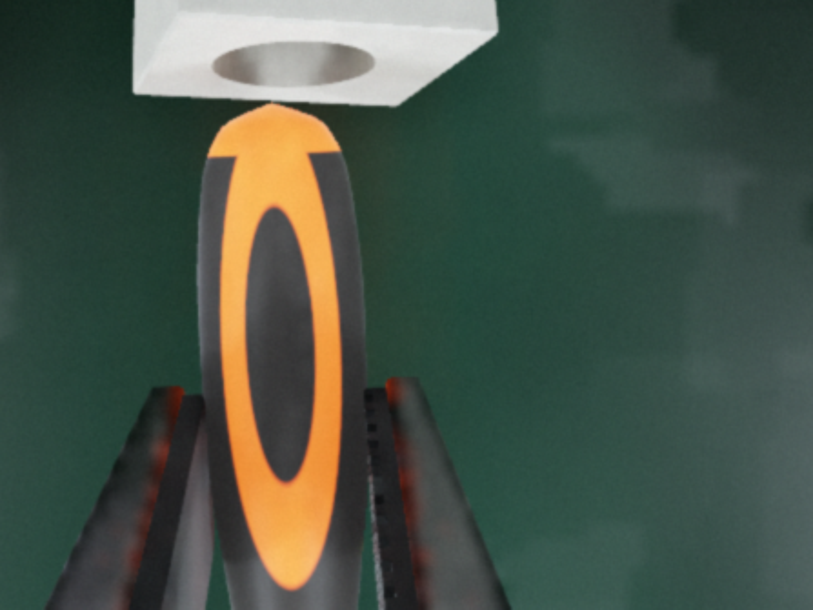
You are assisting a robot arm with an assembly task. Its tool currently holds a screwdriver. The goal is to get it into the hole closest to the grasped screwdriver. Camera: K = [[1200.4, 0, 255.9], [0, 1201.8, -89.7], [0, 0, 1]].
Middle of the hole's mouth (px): [293, 65]
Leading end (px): [271, 103]
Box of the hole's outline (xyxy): [211, 40, 375, 87]
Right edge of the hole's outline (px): [375, 63]
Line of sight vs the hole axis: 74 degrees

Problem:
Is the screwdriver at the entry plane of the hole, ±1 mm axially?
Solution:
No
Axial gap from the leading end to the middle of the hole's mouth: 6 mm
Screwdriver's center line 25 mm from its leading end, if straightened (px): [276, 290]
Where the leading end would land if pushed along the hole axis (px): [270, 60]

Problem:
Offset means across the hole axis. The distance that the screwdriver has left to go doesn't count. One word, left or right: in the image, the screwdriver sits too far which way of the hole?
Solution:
left

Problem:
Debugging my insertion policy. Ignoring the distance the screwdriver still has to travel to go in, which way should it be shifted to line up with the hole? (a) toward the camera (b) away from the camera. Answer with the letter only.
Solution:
b

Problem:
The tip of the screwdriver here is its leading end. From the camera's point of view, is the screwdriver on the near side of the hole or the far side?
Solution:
The near side.

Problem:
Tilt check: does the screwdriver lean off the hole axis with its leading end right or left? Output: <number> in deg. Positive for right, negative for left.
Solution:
-1

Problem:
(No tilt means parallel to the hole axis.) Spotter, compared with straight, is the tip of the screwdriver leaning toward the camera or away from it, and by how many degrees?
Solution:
Toward the camera, 12°
